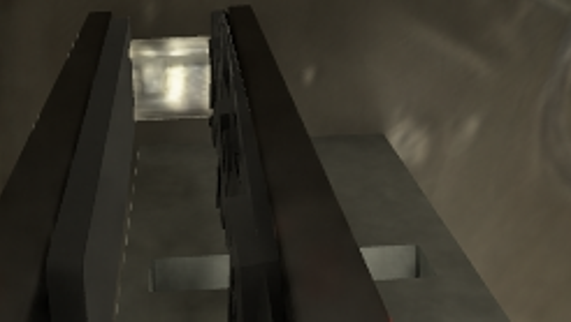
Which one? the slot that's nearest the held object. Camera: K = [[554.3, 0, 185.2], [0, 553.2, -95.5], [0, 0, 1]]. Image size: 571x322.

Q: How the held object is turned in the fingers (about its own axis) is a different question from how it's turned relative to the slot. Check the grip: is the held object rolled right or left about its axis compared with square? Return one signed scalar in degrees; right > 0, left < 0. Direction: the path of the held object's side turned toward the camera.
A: 1
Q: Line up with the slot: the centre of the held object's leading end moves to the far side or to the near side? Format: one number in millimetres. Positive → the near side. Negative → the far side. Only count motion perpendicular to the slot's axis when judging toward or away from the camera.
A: -0.4
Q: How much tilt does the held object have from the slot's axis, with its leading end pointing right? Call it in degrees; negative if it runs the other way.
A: -1
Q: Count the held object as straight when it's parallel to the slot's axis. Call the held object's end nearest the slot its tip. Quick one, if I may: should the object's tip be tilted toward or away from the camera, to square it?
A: Toward
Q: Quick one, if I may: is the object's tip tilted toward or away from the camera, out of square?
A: Away
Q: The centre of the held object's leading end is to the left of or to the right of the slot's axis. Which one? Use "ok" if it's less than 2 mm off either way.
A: left
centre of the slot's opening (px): (202,272)
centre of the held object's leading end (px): (174,112)
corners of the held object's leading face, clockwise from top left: (128,107), (219,102), (222,118), (126,123)
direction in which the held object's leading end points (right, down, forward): [0.04, 0.97, 0.24]
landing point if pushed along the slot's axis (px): (183,275)
